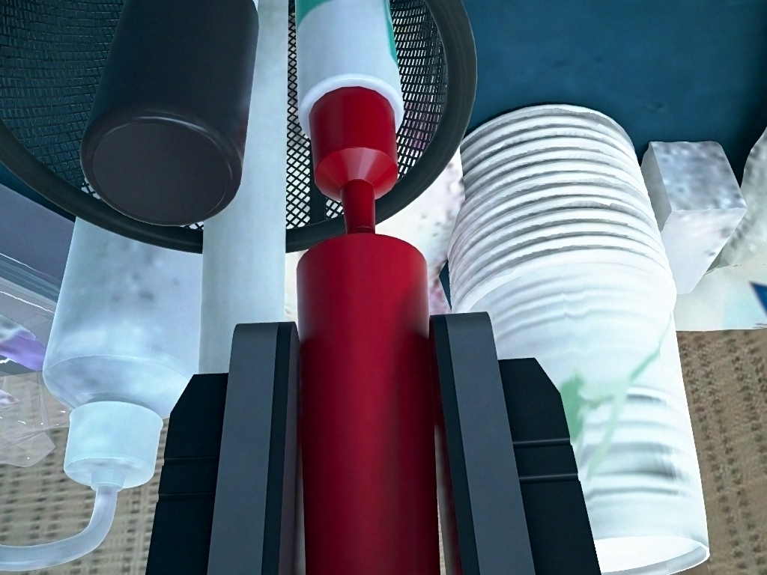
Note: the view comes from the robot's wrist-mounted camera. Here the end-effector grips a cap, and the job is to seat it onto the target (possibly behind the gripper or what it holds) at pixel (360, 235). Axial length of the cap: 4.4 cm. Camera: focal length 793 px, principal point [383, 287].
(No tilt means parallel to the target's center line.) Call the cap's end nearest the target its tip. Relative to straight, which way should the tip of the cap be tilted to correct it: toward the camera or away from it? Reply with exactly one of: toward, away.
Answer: away
